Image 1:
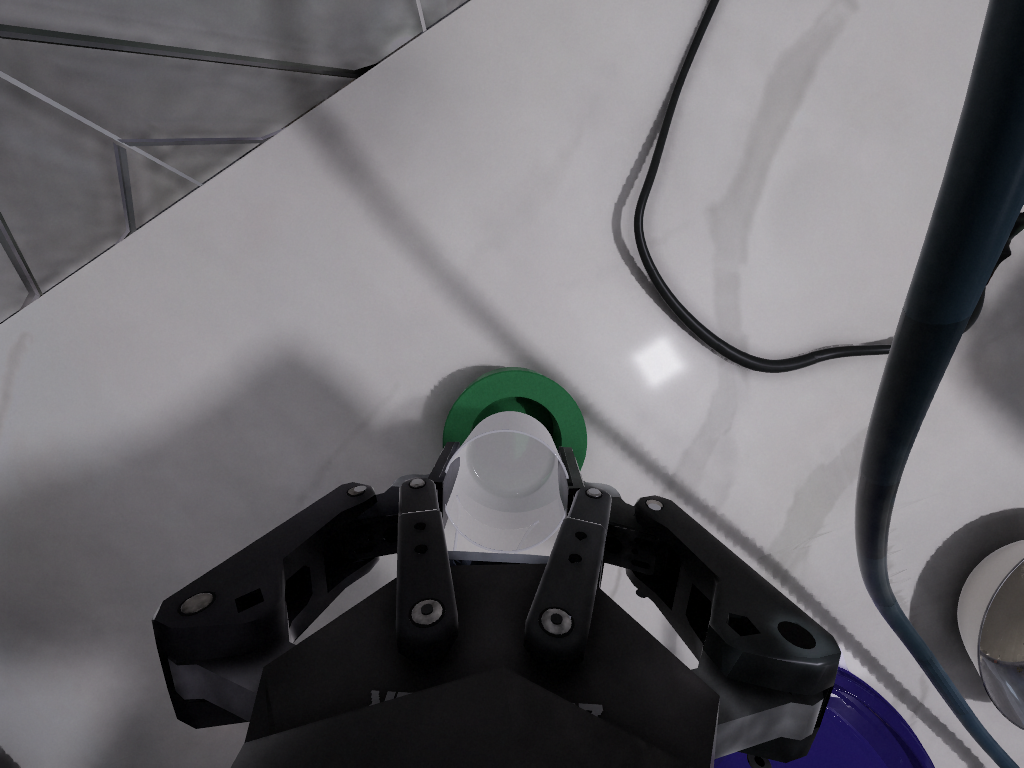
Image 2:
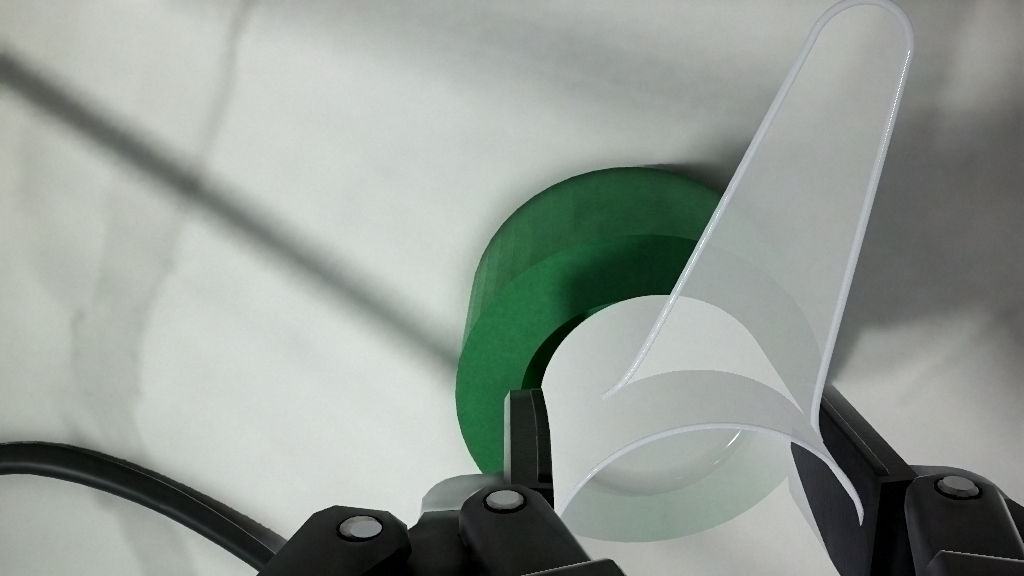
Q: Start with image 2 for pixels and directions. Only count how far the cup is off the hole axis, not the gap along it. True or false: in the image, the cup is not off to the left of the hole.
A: True

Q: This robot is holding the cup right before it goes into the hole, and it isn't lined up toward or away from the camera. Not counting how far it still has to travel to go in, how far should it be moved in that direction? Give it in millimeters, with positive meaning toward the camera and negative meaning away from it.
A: -4 mm

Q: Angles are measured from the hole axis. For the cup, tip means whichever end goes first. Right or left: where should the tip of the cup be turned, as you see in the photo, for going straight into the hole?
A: right

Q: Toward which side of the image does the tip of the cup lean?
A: Left
